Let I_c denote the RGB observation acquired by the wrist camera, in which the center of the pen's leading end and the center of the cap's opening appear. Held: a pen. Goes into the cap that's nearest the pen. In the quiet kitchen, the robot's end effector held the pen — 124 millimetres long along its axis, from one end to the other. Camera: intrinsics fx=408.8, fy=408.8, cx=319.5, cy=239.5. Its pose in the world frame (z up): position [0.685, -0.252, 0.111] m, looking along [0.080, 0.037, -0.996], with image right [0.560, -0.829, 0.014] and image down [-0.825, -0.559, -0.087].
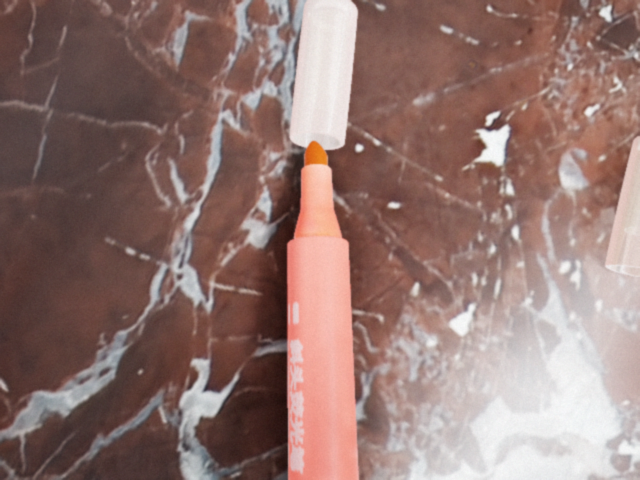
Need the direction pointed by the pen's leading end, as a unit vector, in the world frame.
[0.81, 0.57, -0.16]

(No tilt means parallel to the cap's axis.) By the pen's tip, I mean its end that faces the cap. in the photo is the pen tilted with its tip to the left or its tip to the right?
left

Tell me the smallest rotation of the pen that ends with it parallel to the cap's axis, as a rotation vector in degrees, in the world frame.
[4, -8, -7]

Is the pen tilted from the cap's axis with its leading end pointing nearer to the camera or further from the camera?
further

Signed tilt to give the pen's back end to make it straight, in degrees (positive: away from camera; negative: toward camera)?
+10°

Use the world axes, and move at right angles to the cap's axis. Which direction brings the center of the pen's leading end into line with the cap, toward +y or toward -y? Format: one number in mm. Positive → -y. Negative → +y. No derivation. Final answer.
0.2

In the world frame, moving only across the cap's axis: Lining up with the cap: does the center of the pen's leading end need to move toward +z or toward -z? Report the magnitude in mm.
0.2 mm +z

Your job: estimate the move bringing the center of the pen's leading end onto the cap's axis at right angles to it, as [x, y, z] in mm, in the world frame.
[0.1, -0.2, 0.2]
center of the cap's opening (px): (316, 141)
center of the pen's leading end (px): (315, 144)
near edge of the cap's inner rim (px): (317, 133)
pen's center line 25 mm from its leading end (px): (317, 238)
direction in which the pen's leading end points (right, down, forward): [-0.02, -0.97, 0.25]
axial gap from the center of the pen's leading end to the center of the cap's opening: 0.9 mm
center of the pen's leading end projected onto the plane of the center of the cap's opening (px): (316, 141)
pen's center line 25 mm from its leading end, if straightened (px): (305, 240)
